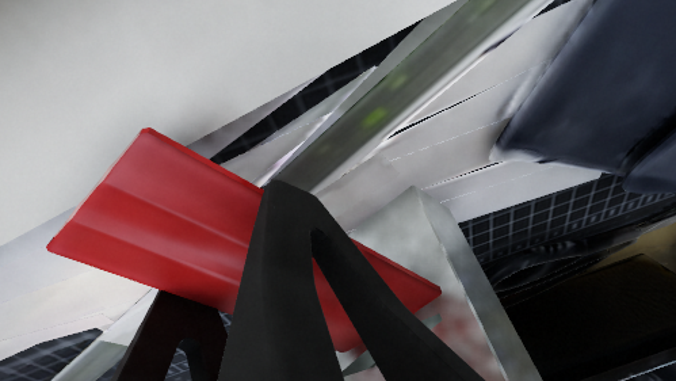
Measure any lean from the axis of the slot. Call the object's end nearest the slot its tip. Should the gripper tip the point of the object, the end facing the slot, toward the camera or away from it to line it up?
Away from it
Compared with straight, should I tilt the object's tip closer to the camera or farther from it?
Farther from the camera.
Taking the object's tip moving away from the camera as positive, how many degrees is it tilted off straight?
-5°
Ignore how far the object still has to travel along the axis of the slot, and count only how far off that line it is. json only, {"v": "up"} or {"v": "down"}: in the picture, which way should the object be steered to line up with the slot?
{"v": "down"}
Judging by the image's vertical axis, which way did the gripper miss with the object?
Up
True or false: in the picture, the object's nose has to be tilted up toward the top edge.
True
